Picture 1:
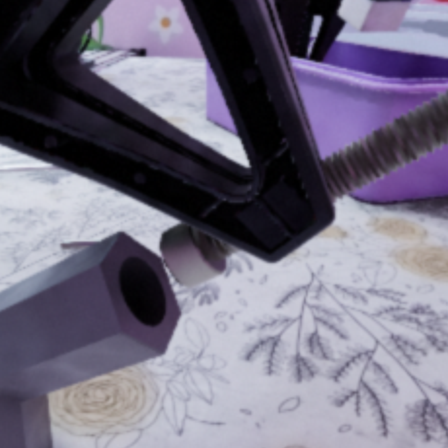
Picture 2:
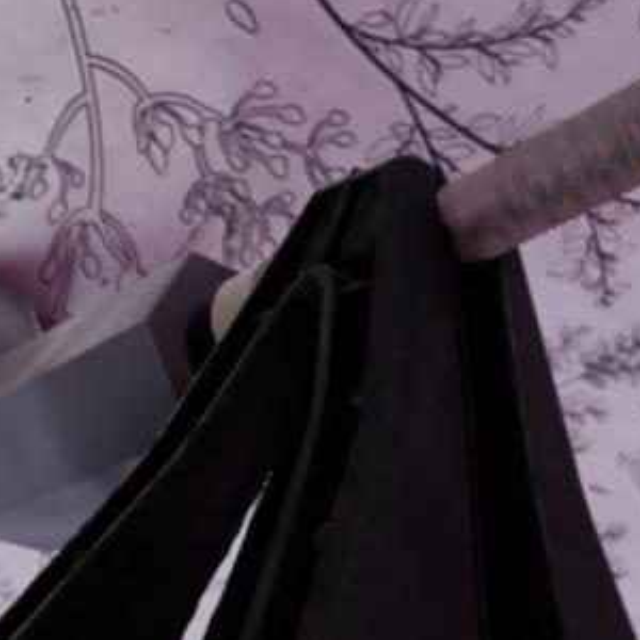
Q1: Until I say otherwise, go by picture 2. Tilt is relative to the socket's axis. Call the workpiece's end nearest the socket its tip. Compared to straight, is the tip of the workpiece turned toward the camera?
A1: No
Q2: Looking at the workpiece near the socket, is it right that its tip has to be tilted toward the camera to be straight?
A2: Yes
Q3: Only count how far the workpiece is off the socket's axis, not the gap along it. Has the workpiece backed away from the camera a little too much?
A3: No
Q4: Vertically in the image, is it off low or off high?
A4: High
